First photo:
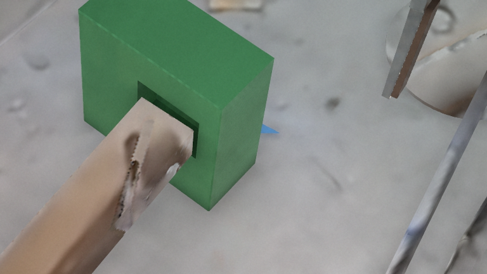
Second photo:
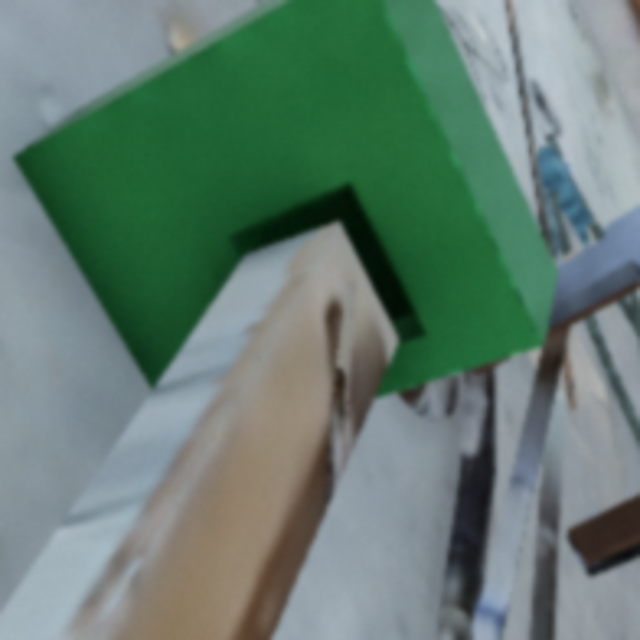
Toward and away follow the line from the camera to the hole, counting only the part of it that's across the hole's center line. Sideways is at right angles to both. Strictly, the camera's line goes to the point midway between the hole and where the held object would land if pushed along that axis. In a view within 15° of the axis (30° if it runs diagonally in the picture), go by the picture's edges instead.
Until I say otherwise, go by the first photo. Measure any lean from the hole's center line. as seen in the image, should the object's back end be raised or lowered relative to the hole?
it should be raised.

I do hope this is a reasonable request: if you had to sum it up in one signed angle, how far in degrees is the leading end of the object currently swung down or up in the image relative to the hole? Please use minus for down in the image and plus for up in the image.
+3°

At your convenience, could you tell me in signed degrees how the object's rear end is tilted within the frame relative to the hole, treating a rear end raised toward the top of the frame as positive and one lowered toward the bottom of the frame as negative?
-3°

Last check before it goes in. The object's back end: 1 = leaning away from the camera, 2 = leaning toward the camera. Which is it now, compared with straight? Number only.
1

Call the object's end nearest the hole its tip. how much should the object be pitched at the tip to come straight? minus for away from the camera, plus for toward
-4°

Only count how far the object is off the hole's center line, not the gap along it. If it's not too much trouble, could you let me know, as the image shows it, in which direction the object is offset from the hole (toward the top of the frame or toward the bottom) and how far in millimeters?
Toward the bottom of the frame, 1.8 mm

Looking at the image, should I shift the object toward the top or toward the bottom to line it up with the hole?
Shift it toward the top of the image.

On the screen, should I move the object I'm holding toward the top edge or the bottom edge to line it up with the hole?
top
